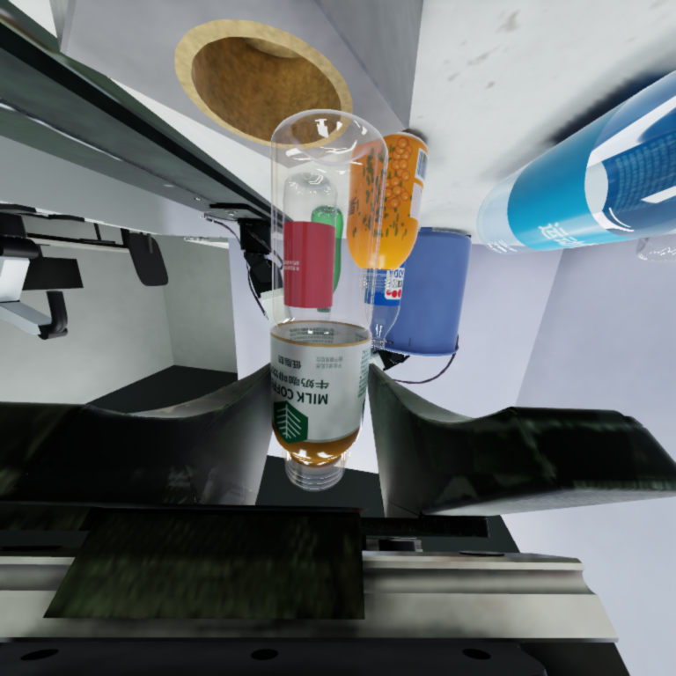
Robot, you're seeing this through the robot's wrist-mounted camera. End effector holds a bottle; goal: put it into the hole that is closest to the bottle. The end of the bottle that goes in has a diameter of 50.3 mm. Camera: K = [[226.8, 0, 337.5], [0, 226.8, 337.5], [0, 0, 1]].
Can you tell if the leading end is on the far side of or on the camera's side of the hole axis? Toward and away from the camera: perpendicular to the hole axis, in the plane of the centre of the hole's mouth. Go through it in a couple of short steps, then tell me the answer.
Leading end at (330, 141), hole at (272, 106)
Gap along the axis ≈ 8.0 mm
Pushed straight in, it lands at (331, 119)
Its miss has a component of 2.9 px away from the camera
Scale that way ≈ 1.62 px/mm
Offset = 2.9 / 1.62 = 1.8 mm
=> far side
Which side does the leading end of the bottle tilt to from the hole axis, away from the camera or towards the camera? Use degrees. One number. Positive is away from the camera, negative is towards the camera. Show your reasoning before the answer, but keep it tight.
If it were straight, the bottle would be seen about 65° from end-on
It's seen about 64° from end-on
Its rear end leans 65 - 64 = 1° towards the camera, so its leading end points away from the camera
=> +1
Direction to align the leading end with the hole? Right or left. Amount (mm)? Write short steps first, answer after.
Leading end at (330, 141), hole at (272, 106)
Gap along the axis ≈ 8.0 mm
Pushed straight in, it lands at (331, 119)
Its miss has a component of 59.9 px right
Scale that way ≈ 2.49 px/mm
Offset = 59.9 / 2.49 = 24.1 mm
=> left, 24.1 mm
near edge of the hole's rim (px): (261, 38)
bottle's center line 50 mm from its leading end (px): (325, 262)
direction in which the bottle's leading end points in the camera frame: [0.06, -0.96, -0.25]
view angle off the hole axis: 61°
